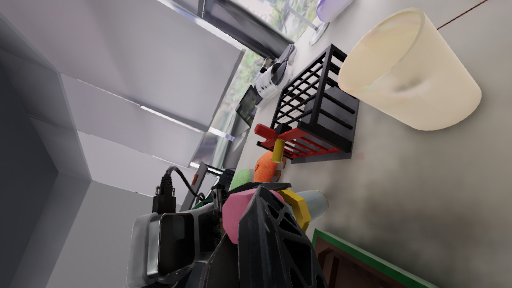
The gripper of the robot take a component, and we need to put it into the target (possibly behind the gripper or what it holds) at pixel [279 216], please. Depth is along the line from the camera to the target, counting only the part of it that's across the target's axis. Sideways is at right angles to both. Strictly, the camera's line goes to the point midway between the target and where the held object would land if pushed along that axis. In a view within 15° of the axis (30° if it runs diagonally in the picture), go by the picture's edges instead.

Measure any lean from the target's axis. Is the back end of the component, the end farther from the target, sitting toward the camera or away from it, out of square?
Away from it
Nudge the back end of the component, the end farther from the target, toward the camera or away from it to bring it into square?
Toward the camera
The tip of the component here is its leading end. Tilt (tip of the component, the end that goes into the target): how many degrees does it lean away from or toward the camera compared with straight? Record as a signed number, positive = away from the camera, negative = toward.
-3°
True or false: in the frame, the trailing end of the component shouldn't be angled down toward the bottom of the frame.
True
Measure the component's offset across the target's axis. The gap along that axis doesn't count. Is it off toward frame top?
Yes
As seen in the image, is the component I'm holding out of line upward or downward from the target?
upward
